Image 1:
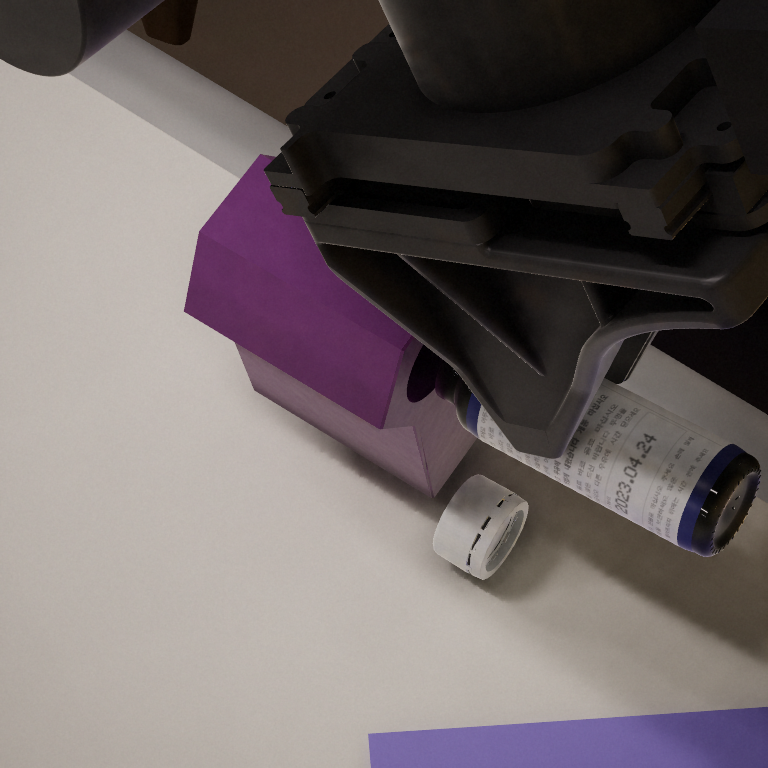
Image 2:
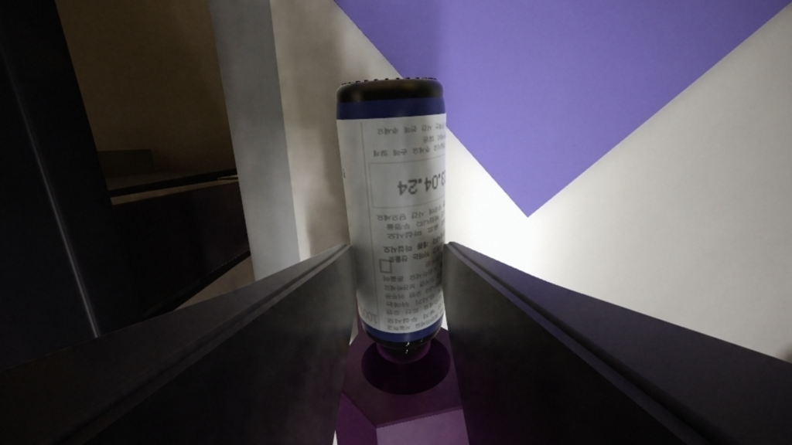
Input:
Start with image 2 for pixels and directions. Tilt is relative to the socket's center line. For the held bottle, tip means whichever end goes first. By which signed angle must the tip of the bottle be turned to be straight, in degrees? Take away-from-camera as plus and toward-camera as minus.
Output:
-6°
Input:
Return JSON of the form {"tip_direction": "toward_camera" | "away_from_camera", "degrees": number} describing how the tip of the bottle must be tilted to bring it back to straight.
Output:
{"tip_direction": "toward_camera", "degrees": 6}
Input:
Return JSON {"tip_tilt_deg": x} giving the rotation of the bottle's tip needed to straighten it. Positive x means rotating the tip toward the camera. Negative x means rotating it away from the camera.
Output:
{"tip_tilt_deg": 6}
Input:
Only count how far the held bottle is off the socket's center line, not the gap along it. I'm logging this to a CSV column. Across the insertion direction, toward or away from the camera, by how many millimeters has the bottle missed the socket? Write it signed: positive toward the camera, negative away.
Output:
-2
